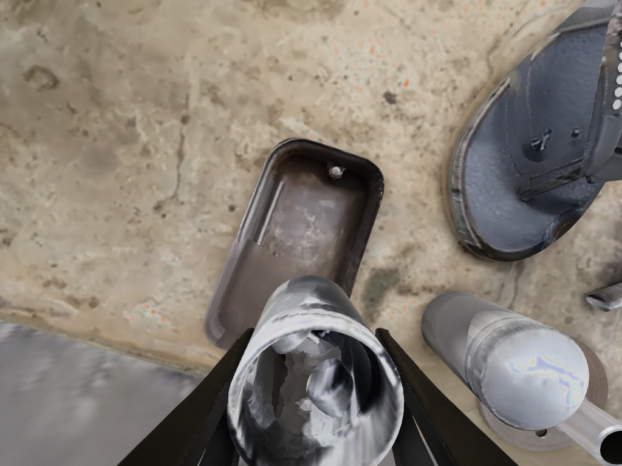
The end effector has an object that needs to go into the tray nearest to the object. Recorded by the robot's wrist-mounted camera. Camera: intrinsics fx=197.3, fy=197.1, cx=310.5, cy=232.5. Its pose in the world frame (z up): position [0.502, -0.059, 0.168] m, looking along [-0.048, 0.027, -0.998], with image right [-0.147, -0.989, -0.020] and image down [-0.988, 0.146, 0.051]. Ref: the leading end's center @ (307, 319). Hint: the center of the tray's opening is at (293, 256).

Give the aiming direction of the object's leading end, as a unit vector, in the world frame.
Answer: [0.00, 0.00, -1.00]

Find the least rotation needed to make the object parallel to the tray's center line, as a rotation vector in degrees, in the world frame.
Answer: [0, 0, 0]

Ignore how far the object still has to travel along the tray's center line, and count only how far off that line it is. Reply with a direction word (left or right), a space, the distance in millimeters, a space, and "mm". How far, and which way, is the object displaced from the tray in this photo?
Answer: right 19 mm

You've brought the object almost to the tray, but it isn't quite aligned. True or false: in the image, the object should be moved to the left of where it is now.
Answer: True

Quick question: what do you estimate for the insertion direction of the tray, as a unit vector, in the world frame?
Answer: [0.00, 0.00, -1.00]

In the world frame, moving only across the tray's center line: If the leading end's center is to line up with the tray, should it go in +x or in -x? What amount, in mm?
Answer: +x, 37 mm

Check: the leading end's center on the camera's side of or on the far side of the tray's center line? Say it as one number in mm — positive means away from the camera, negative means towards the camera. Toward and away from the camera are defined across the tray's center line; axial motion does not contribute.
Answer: +32
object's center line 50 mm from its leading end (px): (301, 385)
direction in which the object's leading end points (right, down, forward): [0.02, -0.06, 1.00]

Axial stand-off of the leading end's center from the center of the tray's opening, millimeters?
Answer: Hard to tell from nearly end-on: probably 9 to 25 mm. A side view would settle it.
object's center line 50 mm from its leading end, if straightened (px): (302, 384)
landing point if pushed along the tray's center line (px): (308, 304)
